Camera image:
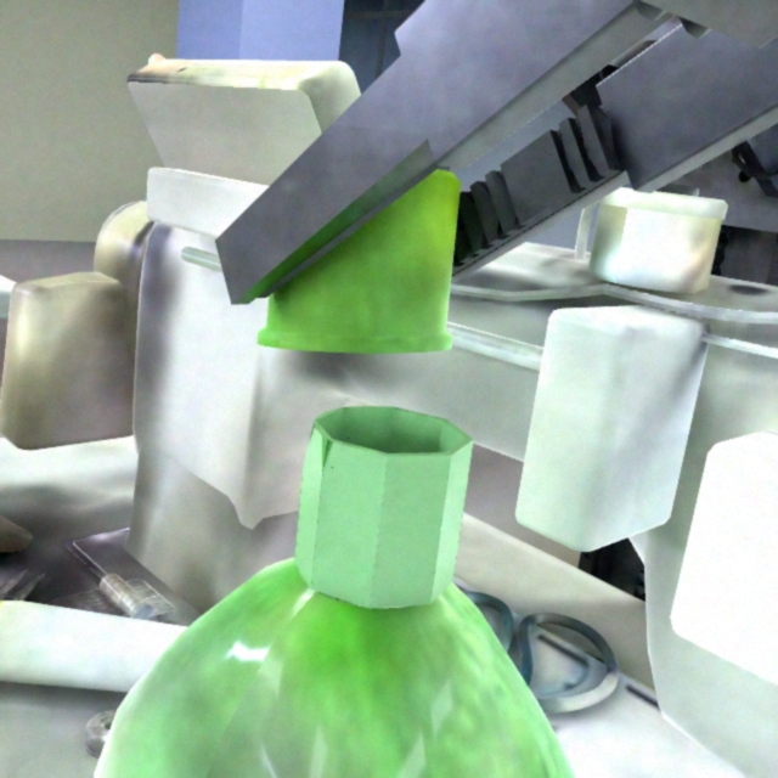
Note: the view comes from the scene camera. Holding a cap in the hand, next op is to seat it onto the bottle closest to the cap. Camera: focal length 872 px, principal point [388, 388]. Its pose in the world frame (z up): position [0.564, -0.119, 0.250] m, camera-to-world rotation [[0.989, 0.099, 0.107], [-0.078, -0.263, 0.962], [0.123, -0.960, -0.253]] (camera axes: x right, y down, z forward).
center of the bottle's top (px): [390, 428]
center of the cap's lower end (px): [354, 349]
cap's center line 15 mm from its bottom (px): [355, 270]
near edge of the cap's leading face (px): [349, 361]
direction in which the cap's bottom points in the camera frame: [-0.02, 0.99, 0.15]
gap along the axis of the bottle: 1.22 cm
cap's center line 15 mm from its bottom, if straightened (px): [363, 271]
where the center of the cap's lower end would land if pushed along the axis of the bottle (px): [347, 409]
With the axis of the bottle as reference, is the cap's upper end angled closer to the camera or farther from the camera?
farther
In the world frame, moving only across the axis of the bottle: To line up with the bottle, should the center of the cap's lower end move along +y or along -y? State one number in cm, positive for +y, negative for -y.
-0.93
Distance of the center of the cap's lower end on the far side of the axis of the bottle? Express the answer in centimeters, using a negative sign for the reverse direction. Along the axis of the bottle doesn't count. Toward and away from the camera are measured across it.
0.86
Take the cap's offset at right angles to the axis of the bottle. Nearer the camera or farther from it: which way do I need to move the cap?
Nearer the camera.
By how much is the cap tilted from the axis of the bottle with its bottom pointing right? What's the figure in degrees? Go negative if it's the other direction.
6
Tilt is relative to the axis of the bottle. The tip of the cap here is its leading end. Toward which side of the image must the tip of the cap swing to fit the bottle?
Left
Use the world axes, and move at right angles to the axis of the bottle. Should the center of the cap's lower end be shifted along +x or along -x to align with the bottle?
+x
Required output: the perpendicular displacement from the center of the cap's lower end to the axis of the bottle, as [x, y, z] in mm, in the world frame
[7.7, -9.3, 0.0]
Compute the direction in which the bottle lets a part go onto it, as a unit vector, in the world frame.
[0.00, 0.00, -1.00]
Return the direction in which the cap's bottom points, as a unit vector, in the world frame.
[0.09, -0.11, -0.99]
